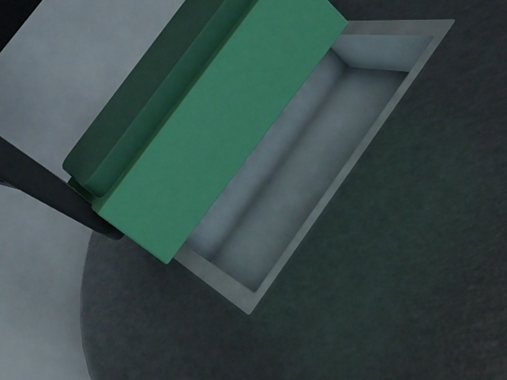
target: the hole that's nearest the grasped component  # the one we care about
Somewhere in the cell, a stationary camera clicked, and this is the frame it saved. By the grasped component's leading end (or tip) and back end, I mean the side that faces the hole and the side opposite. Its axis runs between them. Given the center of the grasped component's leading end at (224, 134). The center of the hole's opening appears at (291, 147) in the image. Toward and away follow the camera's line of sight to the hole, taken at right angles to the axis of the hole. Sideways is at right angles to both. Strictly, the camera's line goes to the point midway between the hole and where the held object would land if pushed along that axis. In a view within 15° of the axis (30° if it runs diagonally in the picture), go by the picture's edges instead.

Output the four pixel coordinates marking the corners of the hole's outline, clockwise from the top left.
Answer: (319, 34), (435, 35), (254, 293), (174, 238)
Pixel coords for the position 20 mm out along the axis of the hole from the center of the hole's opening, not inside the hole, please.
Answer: (239, 98)
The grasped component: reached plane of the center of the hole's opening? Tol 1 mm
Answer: no
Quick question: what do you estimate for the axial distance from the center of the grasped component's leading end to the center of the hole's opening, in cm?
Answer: 1.5 cm
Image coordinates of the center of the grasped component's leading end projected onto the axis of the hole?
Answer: (251, 110)
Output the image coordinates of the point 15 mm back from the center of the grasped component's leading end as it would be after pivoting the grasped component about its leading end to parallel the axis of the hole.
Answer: (182, 96)
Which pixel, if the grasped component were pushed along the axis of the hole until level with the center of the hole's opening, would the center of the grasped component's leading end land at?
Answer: (264, 170)
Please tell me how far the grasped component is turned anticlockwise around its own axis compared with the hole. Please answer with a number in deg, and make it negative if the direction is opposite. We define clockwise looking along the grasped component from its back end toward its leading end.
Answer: -1
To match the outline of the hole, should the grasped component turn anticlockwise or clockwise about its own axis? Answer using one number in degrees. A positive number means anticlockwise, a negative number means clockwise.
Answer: 1
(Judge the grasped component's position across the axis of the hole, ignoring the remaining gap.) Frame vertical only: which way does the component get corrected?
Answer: Toward the top
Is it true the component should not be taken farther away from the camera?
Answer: Yes
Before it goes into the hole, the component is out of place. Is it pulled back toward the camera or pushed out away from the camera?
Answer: Pushed out
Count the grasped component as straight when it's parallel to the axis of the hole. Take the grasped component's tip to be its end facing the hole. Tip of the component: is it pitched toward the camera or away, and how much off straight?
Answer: Toward, 7°
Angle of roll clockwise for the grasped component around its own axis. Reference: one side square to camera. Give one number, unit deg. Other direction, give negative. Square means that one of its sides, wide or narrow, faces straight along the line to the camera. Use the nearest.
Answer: -12
